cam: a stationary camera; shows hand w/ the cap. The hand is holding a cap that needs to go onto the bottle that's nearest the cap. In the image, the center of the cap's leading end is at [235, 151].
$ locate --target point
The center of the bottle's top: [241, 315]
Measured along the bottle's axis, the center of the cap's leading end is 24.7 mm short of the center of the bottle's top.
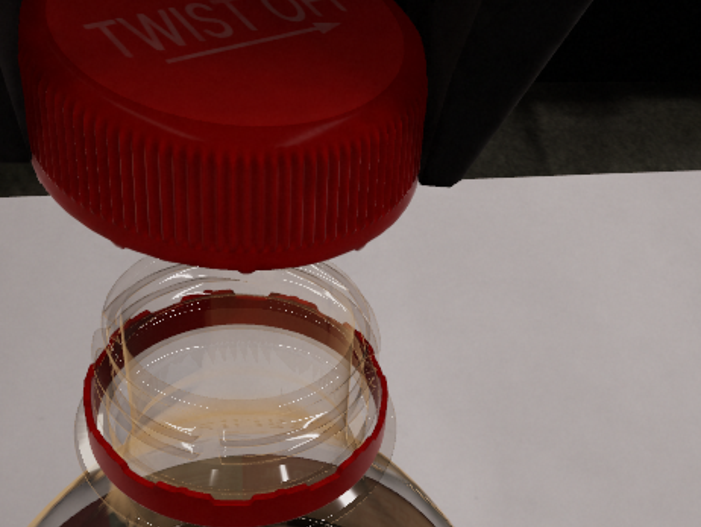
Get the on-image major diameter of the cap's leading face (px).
391 px
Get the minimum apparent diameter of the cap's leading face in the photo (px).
228 px
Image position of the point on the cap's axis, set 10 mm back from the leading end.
[235, 50]
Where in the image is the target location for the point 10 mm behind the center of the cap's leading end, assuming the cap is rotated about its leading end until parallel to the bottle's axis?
[233, 50]
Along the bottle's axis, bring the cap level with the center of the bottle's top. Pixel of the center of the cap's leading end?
[239, 348]
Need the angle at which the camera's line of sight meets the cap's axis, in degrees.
51 degrees
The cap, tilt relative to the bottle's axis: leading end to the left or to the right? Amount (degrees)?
left, 1 degree
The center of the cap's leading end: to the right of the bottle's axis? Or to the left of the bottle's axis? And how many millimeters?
left, 0.2 mm
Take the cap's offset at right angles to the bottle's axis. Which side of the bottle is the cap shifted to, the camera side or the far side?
The camera side, 4.4 mm.
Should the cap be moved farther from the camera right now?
Yes
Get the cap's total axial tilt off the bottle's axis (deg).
1 degree
